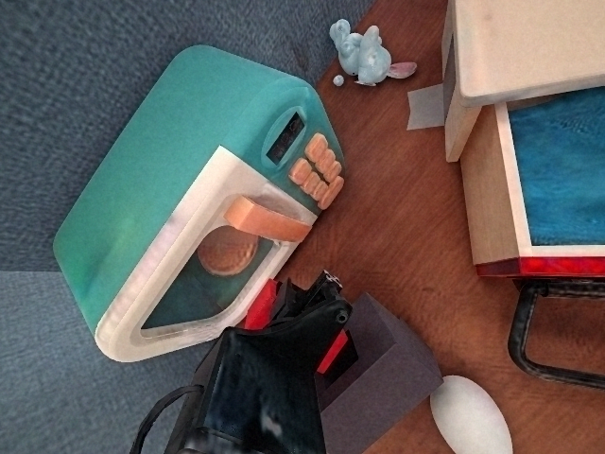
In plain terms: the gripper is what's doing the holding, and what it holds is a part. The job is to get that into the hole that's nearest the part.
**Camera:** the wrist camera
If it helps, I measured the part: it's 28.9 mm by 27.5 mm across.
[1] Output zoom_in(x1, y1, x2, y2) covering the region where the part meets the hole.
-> zoom_in(240, 250, 430, 440)
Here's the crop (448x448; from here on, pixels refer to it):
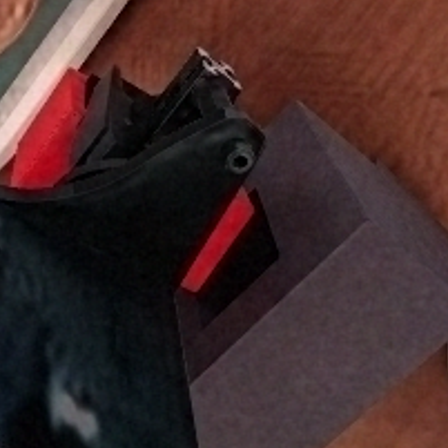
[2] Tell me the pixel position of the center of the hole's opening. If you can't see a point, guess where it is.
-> (230, 253)
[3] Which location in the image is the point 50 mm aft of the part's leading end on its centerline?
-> (71, 143)
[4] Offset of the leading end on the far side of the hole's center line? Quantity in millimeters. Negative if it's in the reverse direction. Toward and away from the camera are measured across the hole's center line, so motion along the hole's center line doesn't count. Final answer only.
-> 7.0
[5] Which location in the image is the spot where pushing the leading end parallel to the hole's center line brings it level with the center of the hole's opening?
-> (227, 231)
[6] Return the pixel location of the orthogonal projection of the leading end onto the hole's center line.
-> (216, 242)
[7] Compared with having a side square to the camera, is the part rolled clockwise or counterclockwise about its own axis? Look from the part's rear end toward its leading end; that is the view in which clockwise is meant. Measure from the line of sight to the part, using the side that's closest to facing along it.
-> Clockwise
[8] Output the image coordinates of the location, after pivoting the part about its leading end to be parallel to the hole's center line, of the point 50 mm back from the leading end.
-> (84, 121)
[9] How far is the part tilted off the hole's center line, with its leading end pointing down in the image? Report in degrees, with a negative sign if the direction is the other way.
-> -8
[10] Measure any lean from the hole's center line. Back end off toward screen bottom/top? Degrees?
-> Toward screen bottom, 8°
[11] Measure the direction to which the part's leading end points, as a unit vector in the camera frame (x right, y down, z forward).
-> [0.82, 0.53, 0.21]
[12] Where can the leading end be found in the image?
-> (213, 220)
